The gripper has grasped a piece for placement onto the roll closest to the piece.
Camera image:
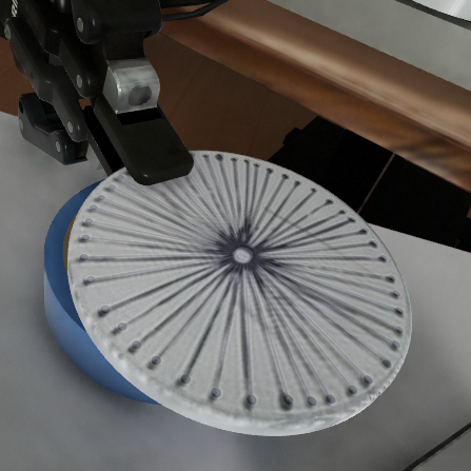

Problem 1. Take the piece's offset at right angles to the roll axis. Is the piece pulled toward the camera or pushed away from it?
pulled
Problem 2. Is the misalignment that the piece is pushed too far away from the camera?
No
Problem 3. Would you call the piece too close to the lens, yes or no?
Yes
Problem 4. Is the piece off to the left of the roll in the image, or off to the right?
It's off to the right.
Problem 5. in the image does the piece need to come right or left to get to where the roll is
left
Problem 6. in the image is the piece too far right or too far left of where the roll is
too far right
